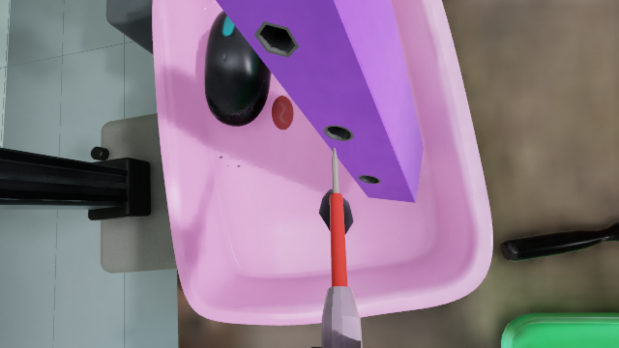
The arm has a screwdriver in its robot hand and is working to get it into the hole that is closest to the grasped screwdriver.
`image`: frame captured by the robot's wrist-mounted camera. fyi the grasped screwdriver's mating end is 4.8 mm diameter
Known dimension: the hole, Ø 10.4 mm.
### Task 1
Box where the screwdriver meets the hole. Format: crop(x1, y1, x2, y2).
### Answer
crop(290, 110, 420, 240)
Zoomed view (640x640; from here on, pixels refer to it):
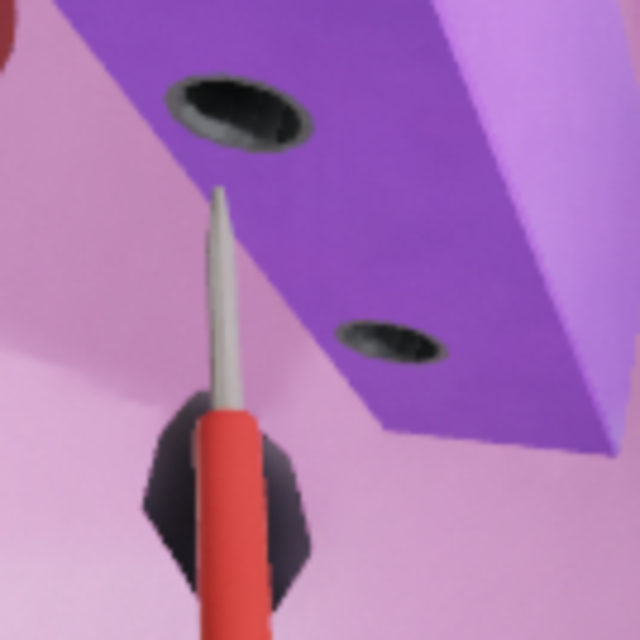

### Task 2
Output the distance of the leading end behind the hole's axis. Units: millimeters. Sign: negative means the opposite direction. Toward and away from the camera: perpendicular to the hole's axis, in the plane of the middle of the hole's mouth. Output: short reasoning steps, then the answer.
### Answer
Leading end at x=218, y=190, hole at x=238, y=114
Gap along the axis ≈ 5.5 mm
Pushed straight in, it lands at x=233, y=132
Its miss has a component of 18.0 px away from the viewer
Scale that way ≈ 5.71 px/mm
Offset = 18.0 / 5.71 = 3.2 mm
So: 3.2

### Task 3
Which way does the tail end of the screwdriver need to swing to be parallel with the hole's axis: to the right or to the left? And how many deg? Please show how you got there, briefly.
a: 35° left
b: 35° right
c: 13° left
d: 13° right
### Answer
Leading end at x=218, y=190
30 mm back along its center line: x=231, y=523
If it were straight, that would be at x=127, y=545
The difference has a component of 91.2 px to the right
At about 13.92 px/mm, that's 91.2 / 13.92 = 6.6 mm
Its tail end leans asin(6.6 / 30) = 13° that way, so its leading end points to the left
So: c

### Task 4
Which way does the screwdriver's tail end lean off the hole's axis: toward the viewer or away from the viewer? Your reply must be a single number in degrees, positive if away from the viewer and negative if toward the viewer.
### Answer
-16
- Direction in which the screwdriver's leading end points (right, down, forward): [0.02, -0.82, 0.57]
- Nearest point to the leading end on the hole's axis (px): x=223, y=174
